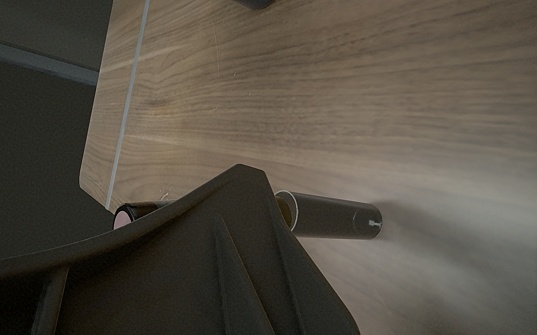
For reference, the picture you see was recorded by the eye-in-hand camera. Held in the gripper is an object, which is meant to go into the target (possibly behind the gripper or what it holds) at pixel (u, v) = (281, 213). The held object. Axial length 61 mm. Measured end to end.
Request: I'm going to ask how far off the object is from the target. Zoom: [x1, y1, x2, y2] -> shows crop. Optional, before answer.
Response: [220, 160, 320, 260]
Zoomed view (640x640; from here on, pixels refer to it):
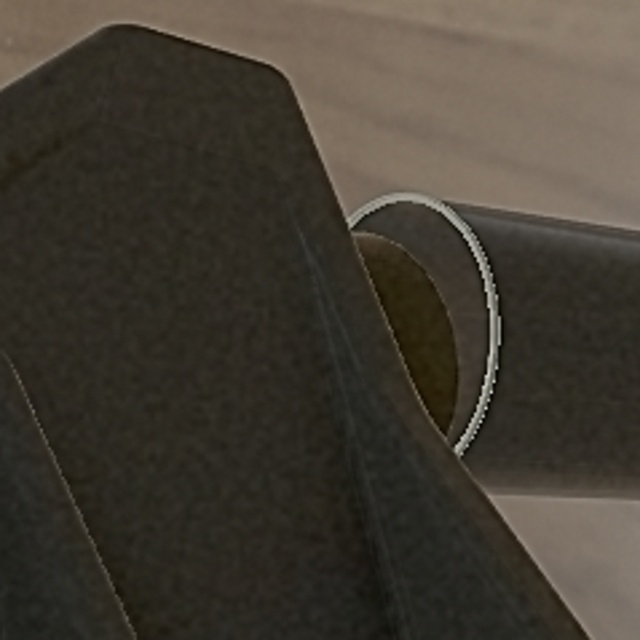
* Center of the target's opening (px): (391,341)
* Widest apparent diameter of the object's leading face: 260 px
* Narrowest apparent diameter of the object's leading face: 179 px
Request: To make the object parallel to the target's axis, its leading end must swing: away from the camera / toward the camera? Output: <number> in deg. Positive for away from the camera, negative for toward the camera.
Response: -4.3
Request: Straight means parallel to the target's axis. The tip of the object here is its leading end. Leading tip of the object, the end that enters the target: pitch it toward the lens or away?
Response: Toward the lens
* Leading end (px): (369,361)
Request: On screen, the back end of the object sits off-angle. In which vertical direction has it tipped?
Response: Down
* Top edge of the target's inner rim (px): (404,200)
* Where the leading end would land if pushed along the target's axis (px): (416,365)
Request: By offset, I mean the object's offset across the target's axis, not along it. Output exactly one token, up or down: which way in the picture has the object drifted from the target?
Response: down
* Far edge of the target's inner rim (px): (303,334)
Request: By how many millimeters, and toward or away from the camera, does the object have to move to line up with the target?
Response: 2.5 mm away from the camera.
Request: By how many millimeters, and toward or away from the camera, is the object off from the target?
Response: 2.5 mm toward the camera.
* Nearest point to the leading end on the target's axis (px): (345,337)
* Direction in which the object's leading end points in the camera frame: [0.73, 0.00, 0.68]
